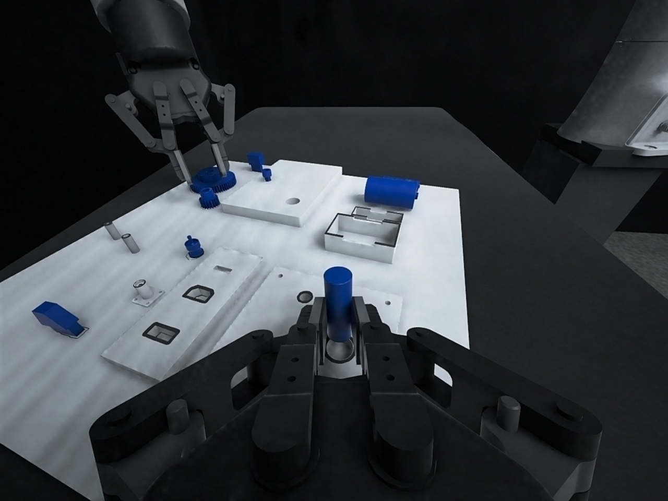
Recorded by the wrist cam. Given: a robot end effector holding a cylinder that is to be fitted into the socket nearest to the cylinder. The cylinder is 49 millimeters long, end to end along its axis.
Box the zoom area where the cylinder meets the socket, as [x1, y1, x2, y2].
[300, 260, 420, 380]
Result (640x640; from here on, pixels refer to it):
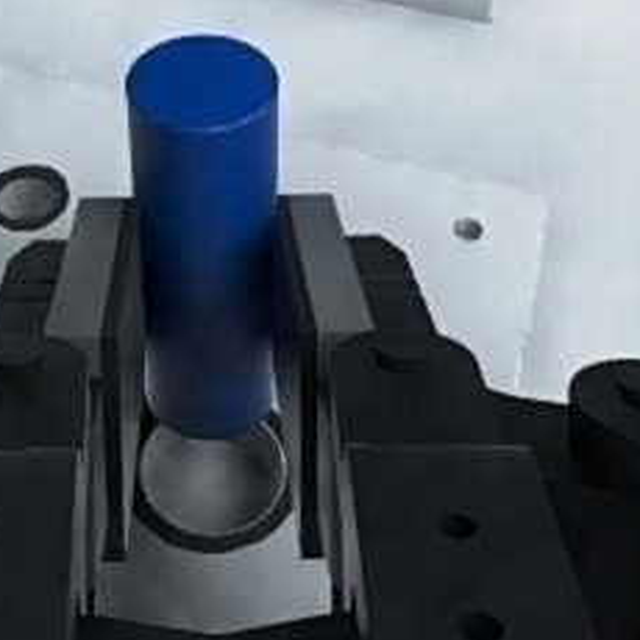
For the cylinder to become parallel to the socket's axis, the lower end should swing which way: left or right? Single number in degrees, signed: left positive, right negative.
1
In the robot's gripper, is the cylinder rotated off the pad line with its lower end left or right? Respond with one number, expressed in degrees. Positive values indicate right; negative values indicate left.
0
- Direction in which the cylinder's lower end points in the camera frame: [0.03, 0.83, 0.55]
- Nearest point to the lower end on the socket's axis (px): x=211, y=454
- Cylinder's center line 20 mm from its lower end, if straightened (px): x=210, y=288
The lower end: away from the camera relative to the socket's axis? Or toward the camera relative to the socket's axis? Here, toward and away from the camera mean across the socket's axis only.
Away
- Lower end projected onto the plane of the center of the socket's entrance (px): x=210, y=400
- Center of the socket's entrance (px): x=211, y=466
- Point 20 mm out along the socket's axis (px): x=212, y=369
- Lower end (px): x=210, y=388
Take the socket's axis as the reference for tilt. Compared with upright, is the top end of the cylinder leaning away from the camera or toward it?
away
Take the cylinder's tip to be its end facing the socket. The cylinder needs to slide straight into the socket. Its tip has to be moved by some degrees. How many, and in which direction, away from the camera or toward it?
6 degrees, away from the camera.
